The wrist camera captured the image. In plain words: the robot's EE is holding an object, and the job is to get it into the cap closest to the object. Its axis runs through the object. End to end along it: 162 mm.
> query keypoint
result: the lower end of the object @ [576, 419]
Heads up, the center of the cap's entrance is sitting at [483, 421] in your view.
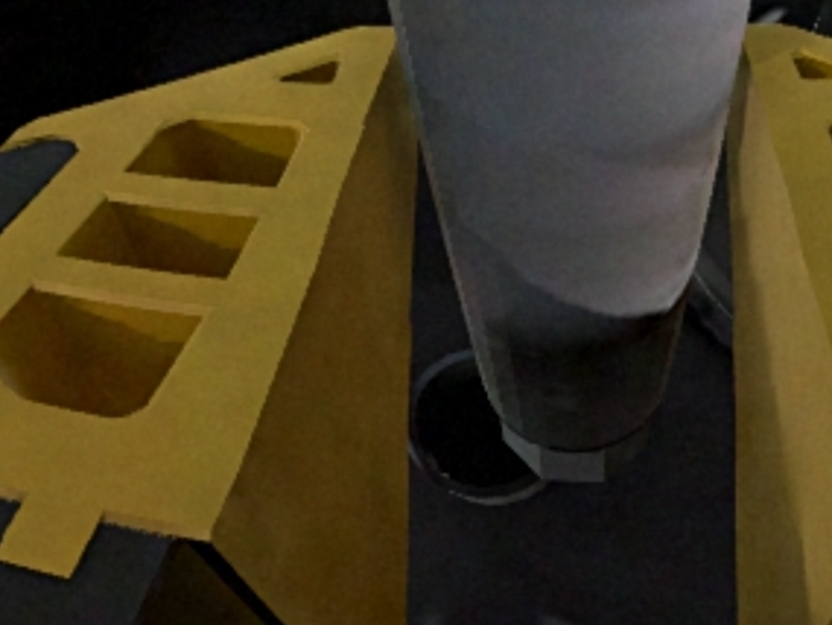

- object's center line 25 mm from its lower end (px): [574, 348]
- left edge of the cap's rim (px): [413, 418]
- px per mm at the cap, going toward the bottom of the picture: 5.9
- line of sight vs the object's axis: 22 deg
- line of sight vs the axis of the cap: 9 deg
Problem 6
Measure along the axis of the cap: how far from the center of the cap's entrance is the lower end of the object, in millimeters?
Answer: Hard to tell from nearly end-on: probably 16 to 35 mm. A look from the side would settle it.
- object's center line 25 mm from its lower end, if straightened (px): [573, 393]
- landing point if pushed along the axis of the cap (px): [578, 435]
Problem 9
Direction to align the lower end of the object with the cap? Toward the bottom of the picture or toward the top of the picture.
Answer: up
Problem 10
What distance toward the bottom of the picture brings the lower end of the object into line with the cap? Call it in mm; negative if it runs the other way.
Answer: -2.0
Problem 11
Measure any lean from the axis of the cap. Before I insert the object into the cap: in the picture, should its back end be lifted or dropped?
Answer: Dropped
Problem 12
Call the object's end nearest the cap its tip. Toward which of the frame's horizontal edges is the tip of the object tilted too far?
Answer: Toward the bottom edge
